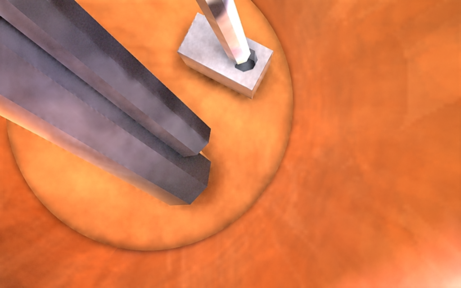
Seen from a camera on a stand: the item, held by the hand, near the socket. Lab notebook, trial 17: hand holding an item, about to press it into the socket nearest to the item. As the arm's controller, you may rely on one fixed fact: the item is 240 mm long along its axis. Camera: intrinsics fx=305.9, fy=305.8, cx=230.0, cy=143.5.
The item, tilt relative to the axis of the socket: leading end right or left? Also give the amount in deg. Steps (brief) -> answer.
Leading end at (239, 53)
30 mm back along its center line: (225, 27)
If it were straight, that would be at (236, 26)
The difference has a component of 11.4 px left
At about 2.84 px/mm, that's 11.4 / 2.84 = 4.0 mm
Its back end leans asin(4.0 / 30) = 8° that way, so its leading end points right
Answer: Right, 8°

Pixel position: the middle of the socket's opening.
(244, 59)

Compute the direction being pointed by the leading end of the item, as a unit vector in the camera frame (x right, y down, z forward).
[0.19, 0.01, 0.98]

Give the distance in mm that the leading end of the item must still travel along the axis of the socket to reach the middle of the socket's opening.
1.6 mm

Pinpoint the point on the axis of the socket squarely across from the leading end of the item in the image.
(244, 58)
